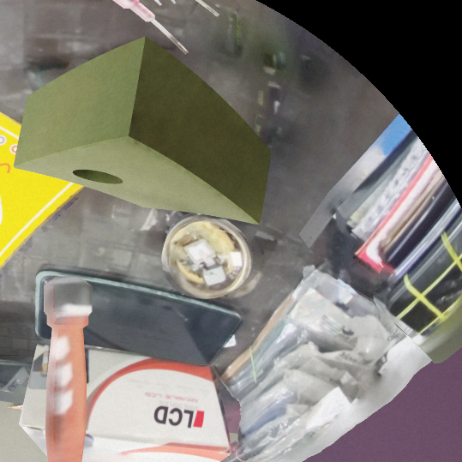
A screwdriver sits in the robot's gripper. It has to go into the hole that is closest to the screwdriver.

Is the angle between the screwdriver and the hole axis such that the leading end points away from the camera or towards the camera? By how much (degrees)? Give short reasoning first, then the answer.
If it were straight, the screwdriver would be seen about 95° from end-on
It's seen about 84° from end-on
Its back end leans 95 - 84 = 11° towards the camera, so its leading end points away from the camera
=> Away, 11°
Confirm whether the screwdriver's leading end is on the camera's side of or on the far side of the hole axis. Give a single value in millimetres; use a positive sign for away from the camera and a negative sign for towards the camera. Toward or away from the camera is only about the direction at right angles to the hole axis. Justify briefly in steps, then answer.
Leading end at x=68, y=277, hole at x=97, y=176
Gap along the axis ≈ 34.7 mm
Pushed straight in, it lands at x=87, y=172
Its miss has a component of 2.6 px towards the camera
Scale that way ≈ 0.71 px/mm
Offset = 2.6 / 0.71 = 3.7 mm
=> -3.7
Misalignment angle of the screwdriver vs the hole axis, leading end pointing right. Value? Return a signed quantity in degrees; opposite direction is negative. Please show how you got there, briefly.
Leading end at x=68, y=277
50 mm back along its center line: x=65, y=427
If it were straight, that would be at x=43, y=413
The difference has a component of 23.3 px right
At about 2.8 px/mm, that's 23.3 / 2.8 = 8.3 mm
Its back end leans asin(8.3 / 50) = 10° that way, so its leading end points left
=> -10
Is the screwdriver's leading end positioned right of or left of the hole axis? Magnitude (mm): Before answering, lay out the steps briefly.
Leading end at x=68, y=277, hole at x=97, y=176
Gap along the axis ≈ 34.7 mm
Pushed straight in, it lands at x=87, y=172
Its miss has a component of 10.6 px left
Scale that way ≈ 3.29 px/mm
Offset = 10.6 / 3.29 = 3.2 mm
=> Left, 3.2 mm
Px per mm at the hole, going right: 3.2
